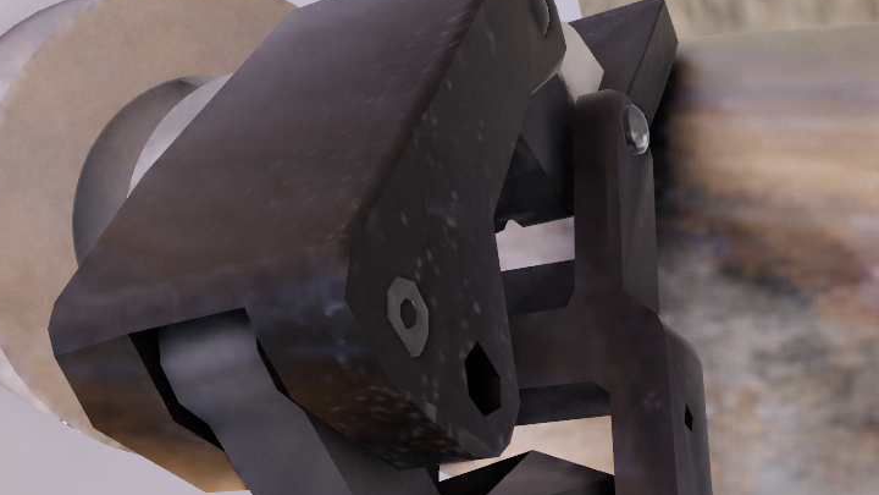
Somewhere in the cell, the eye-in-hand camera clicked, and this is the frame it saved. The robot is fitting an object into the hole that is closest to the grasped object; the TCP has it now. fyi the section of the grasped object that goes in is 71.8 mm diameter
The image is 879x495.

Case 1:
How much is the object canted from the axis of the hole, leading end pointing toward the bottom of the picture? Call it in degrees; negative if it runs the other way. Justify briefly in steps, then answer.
Leading end at [261, 220]
50 mm back along its center line: [383, 242]
If it were straight, that would be at [385, 238]
The difference has a component of 5.0 px toward the bottom of the picture
At about 5.0 px/mm, that's 5.0 / 5.0 = 1.0 mm
Its tail end leans asin(1.0 / 50) = 1° that way, so its leading end points toward the top of the picture
=> -1
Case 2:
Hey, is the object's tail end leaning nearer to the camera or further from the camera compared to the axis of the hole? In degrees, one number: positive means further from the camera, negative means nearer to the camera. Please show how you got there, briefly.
If it were straight, the object would be seen about 30° from end-on
It's seen about 30° from end-on
Its tail end leans 30 - 30 = 0°
=> 0
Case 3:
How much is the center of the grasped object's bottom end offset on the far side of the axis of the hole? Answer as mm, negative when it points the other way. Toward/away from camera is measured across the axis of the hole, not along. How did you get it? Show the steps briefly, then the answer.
Leading end at [261, 220], hole at [206, 218]
Gap along the axis ≈ 34.5 mm
Pushed straight in, it lands at [194, 211]
Its miss has a component of 13.0 px nearer to the camera
Scale that way ≈ 3.44 px/mm
Offset = 13.0 / 3.44 = 3.8 mm
=> -3.8
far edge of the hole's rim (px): [325, 235]
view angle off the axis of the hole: 28°
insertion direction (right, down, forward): [-0.49, -0.04, 0.87]
